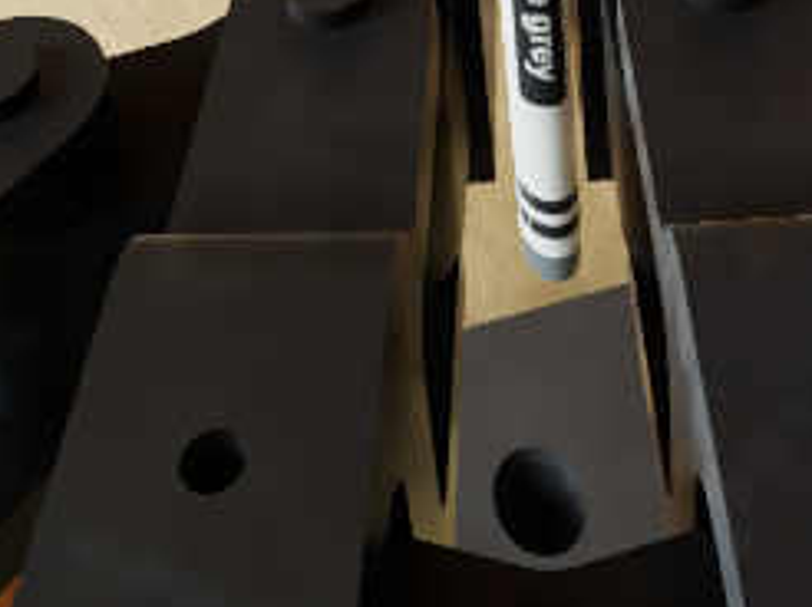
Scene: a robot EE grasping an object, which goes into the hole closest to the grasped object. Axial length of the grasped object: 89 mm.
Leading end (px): (552, 254)
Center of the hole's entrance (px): (539, 499)
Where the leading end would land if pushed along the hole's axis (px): (564, 418)
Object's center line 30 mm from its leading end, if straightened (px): (535, 28)

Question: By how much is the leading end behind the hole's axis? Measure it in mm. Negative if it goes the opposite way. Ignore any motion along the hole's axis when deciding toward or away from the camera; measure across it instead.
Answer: 9.3

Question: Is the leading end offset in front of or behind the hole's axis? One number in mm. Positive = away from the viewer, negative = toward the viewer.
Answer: 9.3

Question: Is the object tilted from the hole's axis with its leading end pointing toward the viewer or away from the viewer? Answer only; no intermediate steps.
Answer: Away

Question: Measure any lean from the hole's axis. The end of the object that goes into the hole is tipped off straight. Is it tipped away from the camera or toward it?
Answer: away

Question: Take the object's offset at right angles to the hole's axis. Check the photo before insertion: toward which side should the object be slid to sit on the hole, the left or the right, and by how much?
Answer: The left, 3.5 mm

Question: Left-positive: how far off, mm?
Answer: -3.5 mm
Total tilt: 6°
